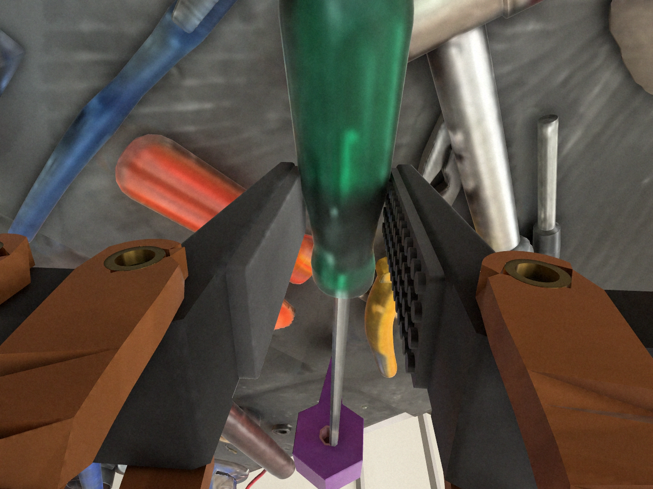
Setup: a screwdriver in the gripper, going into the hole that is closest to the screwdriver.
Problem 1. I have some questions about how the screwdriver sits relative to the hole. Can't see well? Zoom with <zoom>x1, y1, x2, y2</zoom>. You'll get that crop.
<zoom>280, 380, 380, 480</zoom>
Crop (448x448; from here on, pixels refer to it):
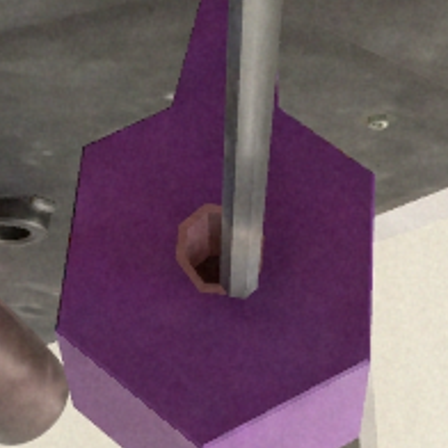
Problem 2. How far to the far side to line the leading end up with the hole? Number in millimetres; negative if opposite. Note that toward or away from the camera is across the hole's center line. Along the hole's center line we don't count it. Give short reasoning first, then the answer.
Leading end at (239, 280), hole at (219, 248)
Gap along the axis ≈ 2.1 mm
Pushed straight in, it lands at (239, 286)
Its miss has a component of 38.7 px to the near side
Scale that way ≈ 8.12 px/mm
Offset = 38.7 / 8.12 = 4.8 mm
Final answer: 4.8
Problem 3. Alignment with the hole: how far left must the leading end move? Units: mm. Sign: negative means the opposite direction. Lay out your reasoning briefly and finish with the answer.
Leading end at (239, 280), hole at (219, 248)
Gap along the axis ≈ 2.1 mm
Pushed straight in, it lands at (239, 286)
Its miss has a component of 18.6 px right
Scale that way ≈ 7.59 px/mm
Offset = 18.6 / 7.59 = 2.5 mm
Final answer: 2.5
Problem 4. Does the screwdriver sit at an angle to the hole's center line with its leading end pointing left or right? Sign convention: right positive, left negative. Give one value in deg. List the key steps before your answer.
Leading end at (239, 280)
50 mm back along its center line: (241, 88)
If it were straight, that would be at (237, 115)
The difference has a component of 4.7 px right
At about 9.1 px/mm, that's 4.7 / 9.1 = 0.5 mm
Its back end leans asin(0.5 / 50) = 1° that way, so its leading end points left
Final answer: -1
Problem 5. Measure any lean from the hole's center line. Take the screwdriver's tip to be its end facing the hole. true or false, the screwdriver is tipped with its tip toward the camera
true
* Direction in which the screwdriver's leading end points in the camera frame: [0.01, 0.77, 0.64]
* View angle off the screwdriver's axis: 22°
